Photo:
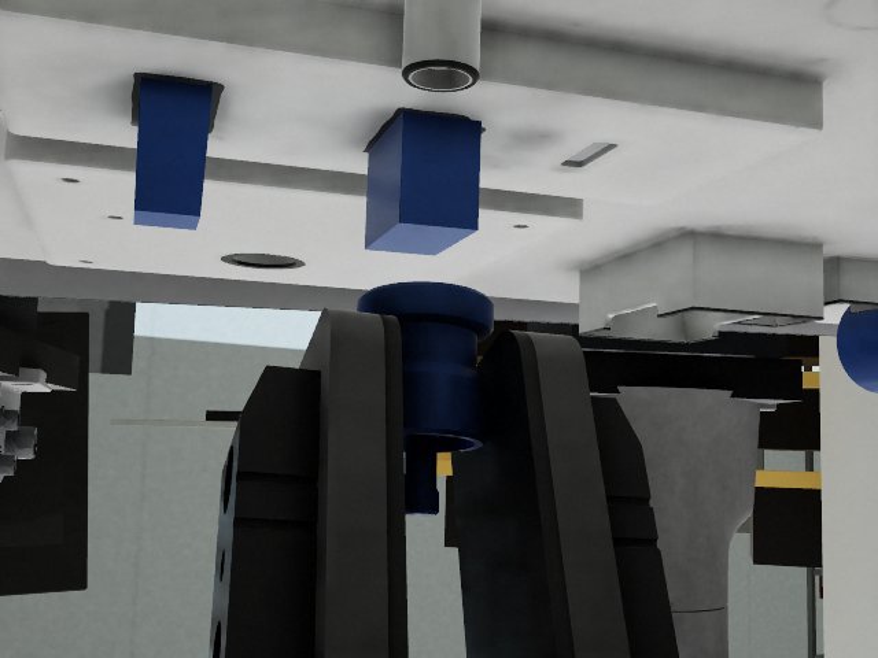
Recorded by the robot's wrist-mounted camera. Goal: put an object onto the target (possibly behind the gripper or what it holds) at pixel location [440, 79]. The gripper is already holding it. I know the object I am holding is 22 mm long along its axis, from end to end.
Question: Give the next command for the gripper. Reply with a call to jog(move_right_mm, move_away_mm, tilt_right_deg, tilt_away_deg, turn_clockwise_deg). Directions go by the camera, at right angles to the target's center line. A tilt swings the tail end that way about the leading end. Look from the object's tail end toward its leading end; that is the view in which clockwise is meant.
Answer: jog(0.8, -0.2, 0, 9, 0)
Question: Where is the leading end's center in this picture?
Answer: [425, 301]
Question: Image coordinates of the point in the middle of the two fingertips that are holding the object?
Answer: [430, 426]
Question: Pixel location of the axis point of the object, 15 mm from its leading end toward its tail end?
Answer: [421, 443]
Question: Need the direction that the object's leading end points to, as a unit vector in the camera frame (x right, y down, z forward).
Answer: [0.02, -0.96, 0.27]
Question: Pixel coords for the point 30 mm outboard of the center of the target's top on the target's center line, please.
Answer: [431, 357]
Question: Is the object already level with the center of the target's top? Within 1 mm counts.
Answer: No
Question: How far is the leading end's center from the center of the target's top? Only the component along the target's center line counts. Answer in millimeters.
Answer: 24.2 mm
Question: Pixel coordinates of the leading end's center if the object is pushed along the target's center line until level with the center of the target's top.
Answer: [432, 79]
